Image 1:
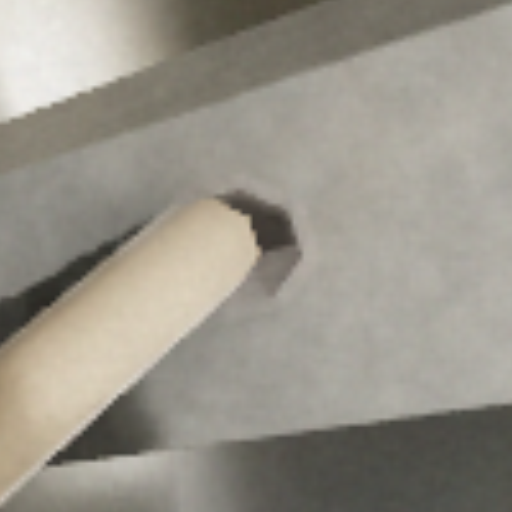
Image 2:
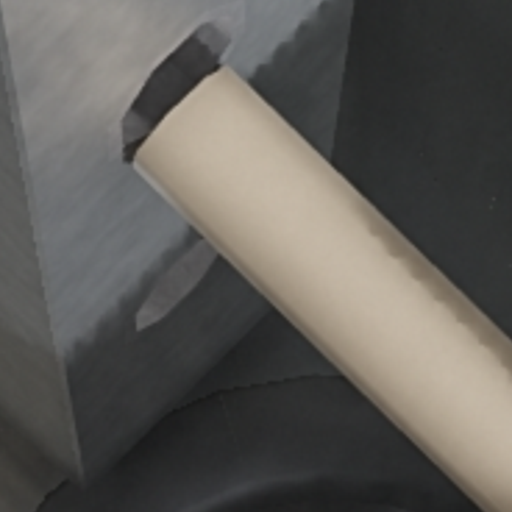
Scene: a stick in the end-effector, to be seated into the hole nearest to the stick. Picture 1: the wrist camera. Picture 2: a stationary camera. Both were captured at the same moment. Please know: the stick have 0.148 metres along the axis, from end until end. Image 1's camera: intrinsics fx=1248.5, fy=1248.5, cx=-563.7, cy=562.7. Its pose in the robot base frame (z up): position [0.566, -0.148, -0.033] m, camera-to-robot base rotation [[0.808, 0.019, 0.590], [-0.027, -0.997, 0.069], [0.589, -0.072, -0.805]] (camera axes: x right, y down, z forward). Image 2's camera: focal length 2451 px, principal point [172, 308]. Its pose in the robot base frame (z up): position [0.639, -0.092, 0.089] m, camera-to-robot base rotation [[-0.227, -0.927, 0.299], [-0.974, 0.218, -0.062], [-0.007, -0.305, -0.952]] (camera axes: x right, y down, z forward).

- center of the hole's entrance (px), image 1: [229, 250]
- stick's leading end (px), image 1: [203, 246]
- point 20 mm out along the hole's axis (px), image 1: [163, 330]
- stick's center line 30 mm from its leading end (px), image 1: [53, 377]
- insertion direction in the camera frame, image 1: [0.66, -0.53, 0.53]
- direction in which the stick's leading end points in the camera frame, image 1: [0.74, -0.53, 0.42]
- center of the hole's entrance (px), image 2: [177, 79]
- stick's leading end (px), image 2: [179, 116]
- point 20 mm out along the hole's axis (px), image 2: [365, 246]
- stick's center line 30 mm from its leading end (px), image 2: [454, 384]
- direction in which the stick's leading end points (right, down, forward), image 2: [-0.71, -0.70, 0.08]
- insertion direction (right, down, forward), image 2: [-0.72, -0.66, 0.22]
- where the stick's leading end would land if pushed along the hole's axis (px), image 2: [162, 101]
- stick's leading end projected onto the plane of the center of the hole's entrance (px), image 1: [209, 240]
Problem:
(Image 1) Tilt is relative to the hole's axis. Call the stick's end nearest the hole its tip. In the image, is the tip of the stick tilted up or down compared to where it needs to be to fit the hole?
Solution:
up
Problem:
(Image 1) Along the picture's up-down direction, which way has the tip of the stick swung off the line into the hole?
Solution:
Upward
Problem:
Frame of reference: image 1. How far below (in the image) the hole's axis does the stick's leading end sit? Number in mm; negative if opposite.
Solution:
-0.4
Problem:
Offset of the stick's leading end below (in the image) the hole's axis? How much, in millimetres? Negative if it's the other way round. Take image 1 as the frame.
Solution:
-0.4
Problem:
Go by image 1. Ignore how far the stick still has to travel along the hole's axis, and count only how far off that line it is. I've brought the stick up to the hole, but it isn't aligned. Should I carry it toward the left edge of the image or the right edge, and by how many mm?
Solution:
The right edge, 2.2 mm
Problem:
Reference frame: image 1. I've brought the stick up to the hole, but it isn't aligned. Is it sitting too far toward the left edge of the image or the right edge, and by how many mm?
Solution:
The left edge, 2.2 mm
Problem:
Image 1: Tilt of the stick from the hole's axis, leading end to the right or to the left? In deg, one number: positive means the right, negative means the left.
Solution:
7
